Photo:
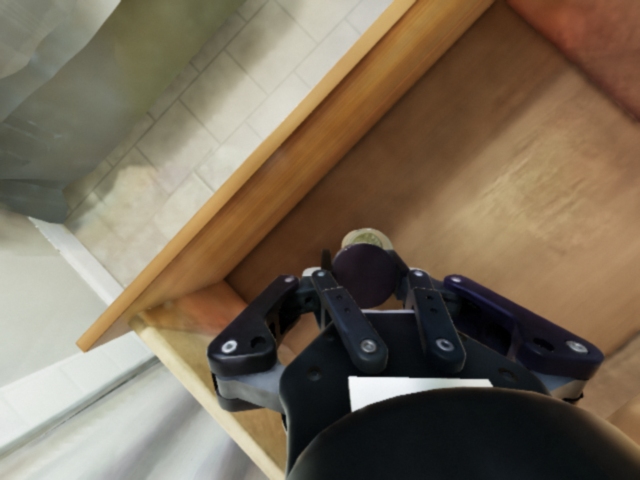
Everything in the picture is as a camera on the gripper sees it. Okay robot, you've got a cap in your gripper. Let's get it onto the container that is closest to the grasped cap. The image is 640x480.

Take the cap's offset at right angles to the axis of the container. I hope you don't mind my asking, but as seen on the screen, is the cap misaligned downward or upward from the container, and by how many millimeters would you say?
Downward, 12.0 mm
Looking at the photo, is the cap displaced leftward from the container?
Yes
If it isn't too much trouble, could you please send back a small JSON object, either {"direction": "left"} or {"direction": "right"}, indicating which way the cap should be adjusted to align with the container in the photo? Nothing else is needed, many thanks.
{"direction": "right"}
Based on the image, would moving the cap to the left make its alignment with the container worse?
Yes
